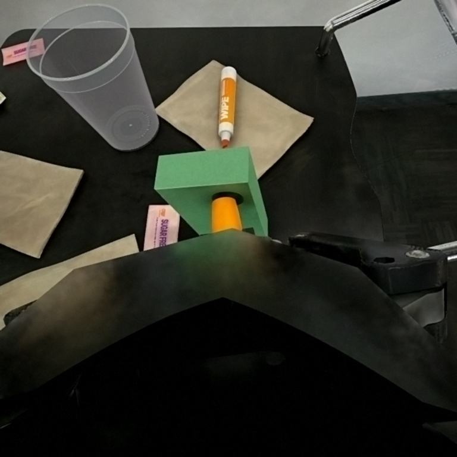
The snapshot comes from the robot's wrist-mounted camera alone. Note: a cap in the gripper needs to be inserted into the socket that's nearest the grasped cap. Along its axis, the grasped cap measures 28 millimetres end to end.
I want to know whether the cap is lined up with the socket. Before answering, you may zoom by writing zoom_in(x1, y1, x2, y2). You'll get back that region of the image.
zoom_in(180, 150, 280, 250)
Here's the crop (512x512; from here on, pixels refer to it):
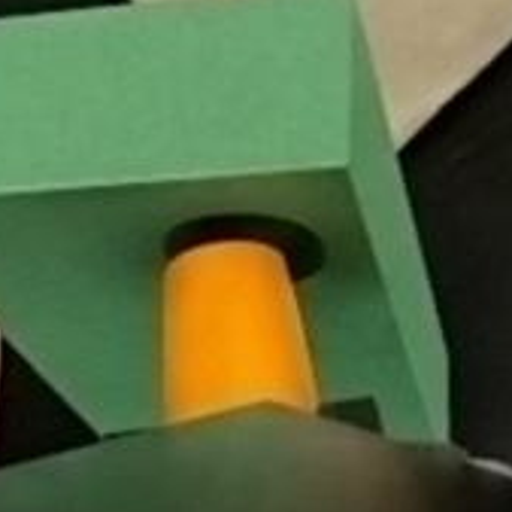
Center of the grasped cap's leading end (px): (224, 264)
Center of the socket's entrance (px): (245, 252)
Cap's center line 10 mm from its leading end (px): (233, 339)
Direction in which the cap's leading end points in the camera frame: [-0.11, -0.95, 0.30]
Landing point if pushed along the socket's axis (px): (225, 239)
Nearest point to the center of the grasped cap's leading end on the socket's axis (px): (243, 276)
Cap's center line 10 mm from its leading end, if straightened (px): (220, 339)
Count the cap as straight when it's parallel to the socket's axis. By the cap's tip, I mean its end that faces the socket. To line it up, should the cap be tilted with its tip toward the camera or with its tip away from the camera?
Tilt it 2° with its tip away from the camera.
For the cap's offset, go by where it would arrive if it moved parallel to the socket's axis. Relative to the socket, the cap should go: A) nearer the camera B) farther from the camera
B
